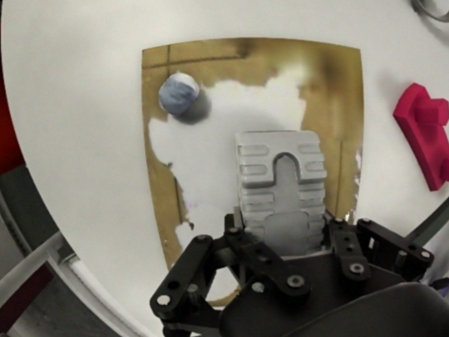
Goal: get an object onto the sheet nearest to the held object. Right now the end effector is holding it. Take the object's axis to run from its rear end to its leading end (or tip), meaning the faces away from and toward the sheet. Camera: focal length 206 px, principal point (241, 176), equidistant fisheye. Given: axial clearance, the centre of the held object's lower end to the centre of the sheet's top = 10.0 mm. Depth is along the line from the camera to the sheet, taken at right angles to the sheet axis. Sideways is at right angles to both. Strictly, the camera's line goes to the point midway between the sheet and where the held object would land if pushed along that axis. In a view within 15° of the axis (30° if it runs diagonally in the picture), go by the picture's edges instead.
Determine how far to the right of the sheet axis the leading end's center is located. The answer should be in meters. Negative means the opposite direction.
0.0010

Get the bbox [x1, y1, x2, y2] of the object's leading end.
[235, 130, 301, 273]

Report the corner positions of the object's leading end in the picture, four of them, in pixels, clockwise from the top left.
(235, 132), (301, 130), (294, 267), (242, 273)

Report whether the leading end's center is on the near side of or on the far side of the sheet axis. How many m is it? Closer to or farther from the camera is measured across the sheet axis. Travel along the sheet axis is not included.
Far side, 0.0105 m

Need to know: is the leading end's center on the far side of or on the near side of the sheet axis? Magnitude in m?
Far side, 0.0105 m

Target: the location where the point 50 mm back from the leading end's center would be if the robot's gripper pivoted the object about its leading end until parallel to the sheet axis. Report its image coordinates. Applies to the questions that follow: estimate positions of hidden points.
(283, 240)

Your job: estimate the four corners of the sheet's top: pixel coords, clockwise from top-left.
(141, 46), (360, 48), (337, 291), (178, 306)

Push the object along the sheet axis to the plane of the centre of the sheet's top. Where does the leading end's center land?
(268, 206)

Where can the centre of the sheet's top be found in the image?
(262, 197)

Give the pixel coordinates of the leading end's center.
(270, 210)
